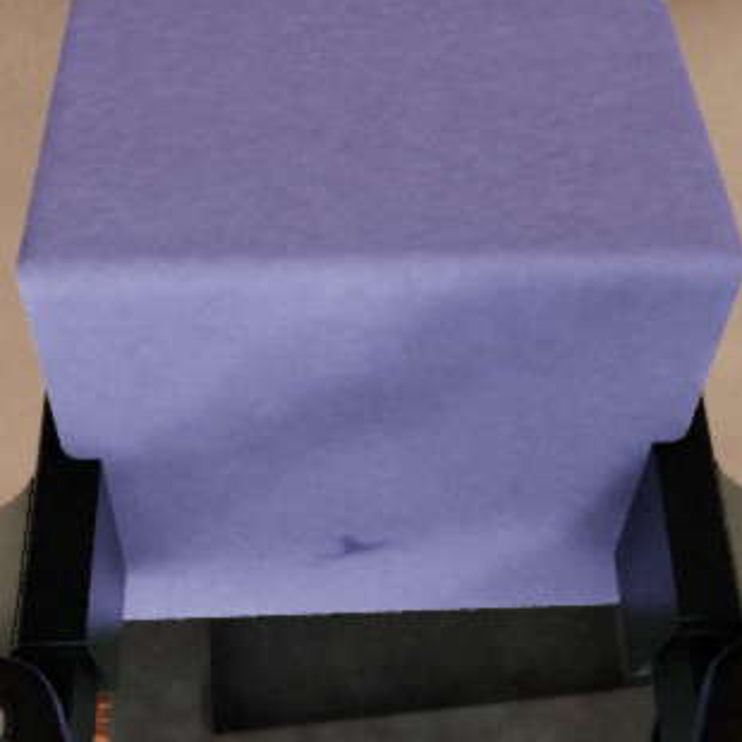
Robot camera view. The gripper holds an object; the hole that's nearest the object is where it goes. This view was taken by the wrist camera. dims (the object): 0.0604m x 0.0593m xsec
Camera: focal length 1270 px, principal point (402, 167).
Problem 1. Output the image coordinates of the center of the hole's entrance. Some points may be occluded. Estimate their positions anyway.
(408, 491)
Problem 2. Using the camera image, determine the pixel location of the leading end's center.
(361, 401)
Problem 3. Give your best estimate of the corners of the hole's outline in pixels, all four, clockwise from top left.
(192, 323), (575, 293), (658, 685), (201, 736)
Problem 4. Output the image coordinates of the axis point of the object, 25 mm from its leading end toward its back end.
(366, 279)
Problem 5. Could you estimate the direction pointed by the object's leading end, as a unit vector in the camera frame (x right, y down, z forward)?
[-0.04, 0.70, 0.71]
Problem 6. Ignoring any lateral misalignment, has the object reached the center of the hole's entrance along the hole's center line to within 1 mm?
No
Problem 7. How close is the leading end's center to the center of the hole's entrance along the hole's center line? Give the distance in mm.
24 mm
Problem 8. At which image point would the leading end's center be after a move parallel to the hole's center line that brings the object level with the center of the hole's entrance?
(359, 468)
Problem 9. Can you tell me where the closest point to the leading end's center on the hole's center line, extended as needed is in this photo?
(416, 425)
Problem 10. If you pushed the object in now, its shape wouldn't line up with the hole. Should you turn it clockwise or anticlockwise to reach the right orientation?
Turn it anticlockwise.
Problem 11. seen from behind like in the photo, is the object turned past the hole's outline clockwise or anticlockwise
clockwise
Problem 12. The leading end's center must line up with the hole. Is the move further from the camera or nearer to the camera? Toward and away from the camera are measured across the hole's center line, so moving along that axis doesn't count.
Nearer
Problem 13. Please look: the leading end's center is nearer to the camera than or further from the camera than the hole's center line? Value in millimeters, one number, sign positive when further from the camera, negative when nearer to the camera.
3
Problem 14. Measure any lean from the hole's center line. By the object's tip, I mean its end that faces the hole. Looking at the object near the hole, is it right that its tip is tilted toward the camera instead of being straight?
Yes
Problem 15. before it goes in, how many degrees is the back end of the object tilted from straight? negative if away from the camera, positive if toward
-10°
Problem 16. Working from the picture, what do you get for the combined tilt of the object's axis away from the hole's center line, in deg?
10
